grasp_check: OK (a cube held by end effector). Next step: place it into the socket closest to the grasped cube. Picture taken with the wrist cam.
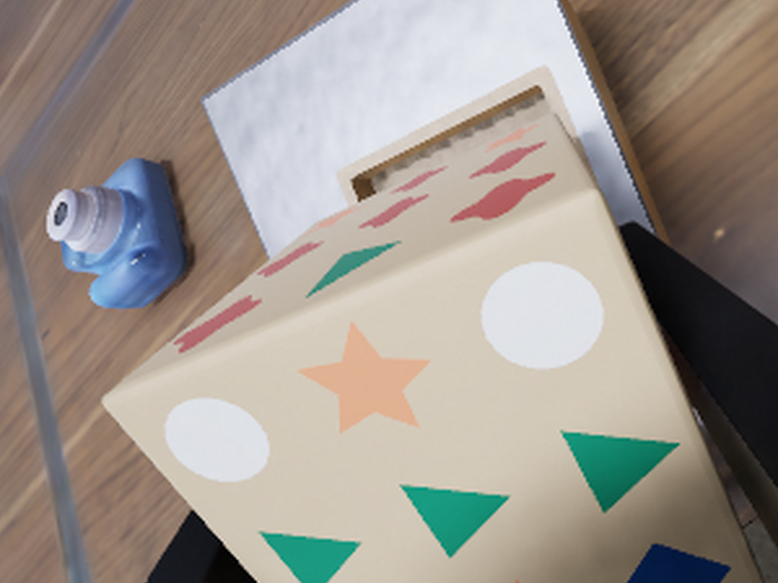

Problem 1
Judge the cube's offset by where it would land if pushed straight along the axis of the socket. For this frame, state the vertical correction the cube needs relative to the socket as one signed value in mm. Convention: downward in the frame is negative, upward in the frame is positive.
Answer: +6.6 mm

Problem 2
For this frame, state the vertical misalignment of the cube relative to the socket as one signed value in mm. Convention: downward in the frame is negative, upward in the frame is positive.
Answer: -6.6 mm

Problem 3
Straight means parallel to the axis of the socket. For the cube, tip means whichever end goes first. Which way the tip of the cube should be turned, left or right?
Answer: It should be turned to the right.

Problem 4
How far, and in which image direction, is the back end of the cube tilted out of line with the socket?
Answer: 13.1° to the right

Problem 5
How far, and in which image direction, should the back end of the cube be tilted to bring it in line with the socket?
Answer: 13.1° to the left

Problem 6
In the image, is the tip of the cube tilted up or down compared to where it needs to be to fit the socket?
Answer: up

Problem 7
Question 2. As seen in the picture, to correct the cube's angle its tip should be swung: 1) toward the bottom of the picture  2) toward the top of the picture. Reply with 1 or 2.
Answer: 1

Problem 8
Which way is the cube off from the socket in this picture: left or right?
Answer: right

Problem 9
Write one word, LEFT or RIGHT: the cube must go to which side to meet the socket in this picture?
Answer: LEFT
